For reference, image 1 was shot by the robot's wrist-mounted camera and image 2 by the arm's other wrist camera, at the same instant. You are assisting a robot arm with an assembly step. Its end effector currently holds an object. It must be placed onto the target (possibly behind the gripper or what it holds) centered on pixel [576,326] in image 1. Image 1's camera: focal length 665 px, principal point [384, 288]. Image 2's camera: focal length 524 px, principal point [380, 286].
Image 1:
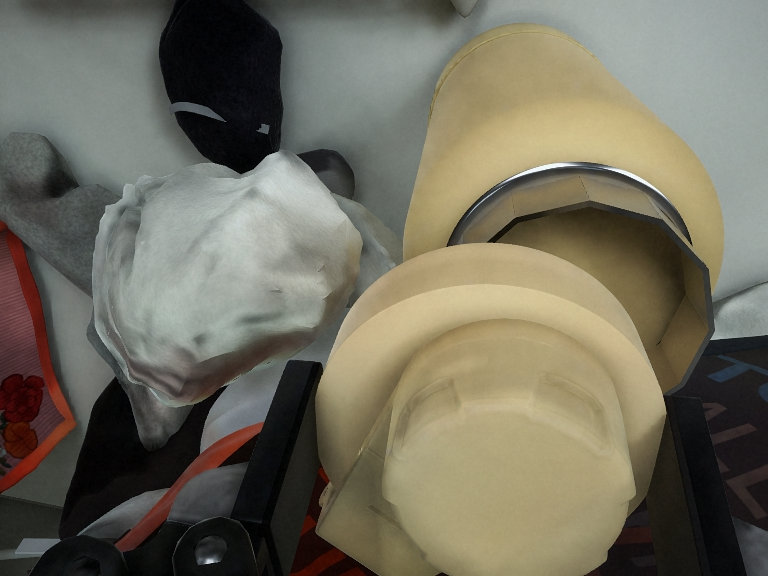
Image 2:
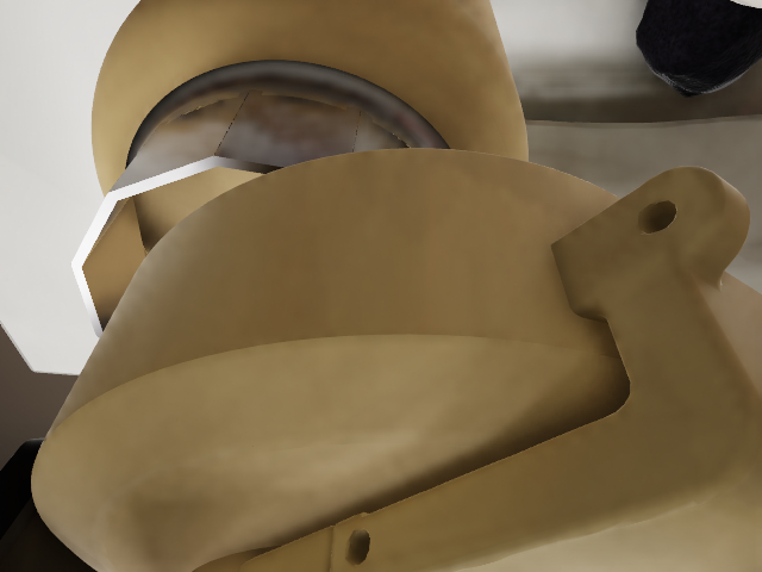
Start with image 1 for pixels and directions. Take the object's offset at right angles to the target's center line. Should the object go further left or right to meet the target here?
right

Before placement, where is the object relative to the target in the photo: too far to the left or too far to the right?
It's too far to the left.

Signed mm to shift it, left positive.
-23 mm

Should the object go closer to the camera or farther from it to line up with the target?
Closer
